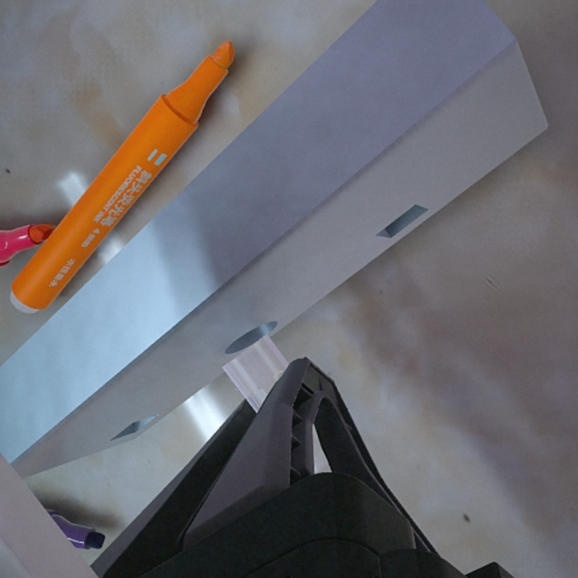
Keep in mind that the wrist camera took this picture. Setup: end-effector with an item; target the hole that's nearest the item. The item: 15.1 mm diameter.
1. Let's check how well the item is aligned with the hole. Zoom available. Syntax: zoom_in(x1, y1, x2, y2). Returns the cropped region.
zoom_in(120, 280, 340, 500)
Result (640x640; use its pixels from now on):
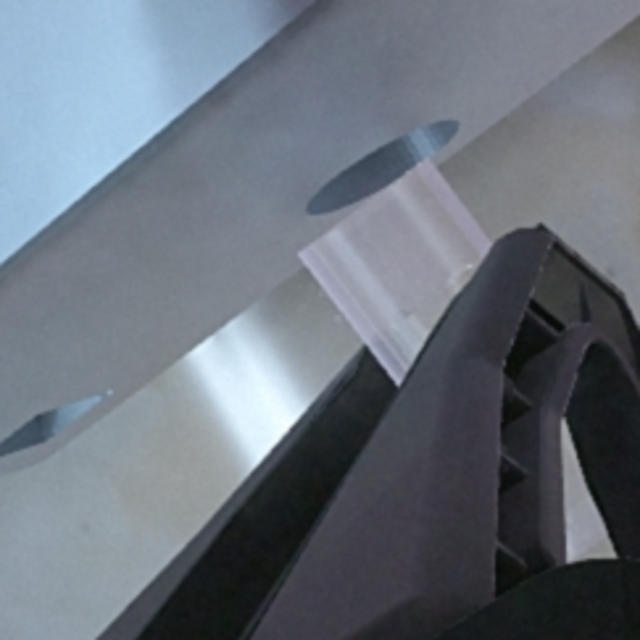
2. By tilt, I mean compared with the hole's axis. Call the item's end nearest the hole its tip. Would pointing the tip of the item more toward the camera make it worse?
Yes
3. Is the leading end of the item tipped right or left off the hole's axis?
Left
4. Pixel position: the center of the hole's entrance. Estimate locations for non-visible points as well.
(383, 167)
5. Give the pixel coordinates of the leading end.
(363, 205)
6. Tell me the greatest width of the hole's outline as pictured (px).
177 px
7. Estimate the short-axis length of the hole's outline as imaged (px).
37 px
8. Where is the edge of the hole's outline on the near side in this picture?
(374, 150)
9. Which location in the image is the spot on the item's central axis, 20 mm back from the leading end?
(490, 377)
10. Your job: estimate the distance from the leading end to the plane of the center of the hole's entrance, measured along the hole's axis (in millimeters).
2 mm
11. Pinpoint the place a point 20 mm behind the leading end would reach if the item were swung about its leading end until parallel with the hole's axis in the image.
(471, 391)
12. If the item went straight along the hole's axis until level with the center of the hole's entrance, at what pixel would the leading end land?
(350, 183)
